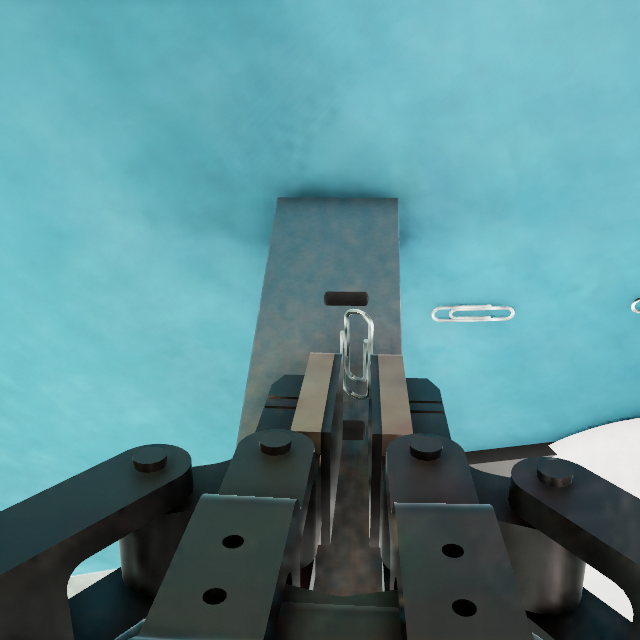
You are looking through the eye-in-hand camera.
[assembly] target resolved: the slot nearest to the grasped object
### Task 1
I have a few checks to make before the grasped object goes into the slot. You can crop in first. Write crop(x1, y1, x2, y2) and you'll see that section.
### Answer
crop(260, 280, 450, 470)
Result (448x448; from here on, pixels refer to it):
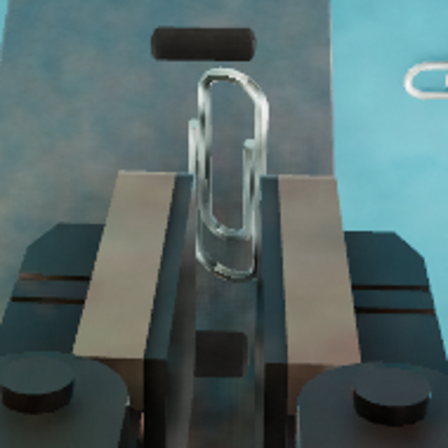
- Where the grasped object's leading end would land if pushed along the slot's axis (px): (227, 291)
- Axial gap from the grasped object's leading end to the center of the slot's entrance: 2 mm
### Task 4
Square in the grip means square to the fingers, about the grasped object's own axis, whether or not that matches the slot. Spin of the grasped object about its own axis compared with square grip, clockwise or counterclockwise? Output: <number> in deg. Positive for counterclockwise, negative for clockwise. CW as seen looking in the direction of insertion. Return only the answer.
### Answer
-24
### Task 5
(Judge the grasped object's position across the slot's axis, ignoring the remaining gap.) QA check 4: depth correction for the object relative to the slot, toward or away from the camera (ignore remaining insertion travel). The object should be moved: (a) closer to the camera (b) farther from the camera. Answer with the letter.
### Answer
a
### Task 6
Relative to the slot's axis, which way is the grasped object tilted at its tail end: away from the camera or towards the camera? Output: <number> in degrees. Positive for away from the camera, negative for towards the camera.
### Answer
0
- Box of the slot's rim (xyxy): [123, 328, 250, 378]
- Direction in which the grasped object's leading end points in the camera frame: [0.03, 0.70, 0.72]
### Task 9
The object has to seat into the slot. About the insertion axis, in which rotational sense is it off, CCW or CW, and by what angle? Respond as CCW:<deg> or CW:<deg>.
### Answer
CW:24
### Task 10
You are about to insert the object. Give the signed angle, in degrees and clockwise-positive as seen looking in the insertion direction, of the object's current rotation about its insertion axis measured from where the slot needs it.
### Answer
+24°
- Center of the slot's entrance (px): (187, 353)
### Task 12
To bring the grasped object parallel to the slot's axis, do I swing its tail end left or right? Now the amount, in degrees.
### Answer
0 degrees
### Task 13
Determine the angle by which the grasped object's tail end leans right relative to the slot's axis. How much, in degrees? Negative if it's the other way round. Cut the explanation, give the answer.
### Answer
0
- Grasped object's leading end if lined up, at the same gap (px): (187, 339)
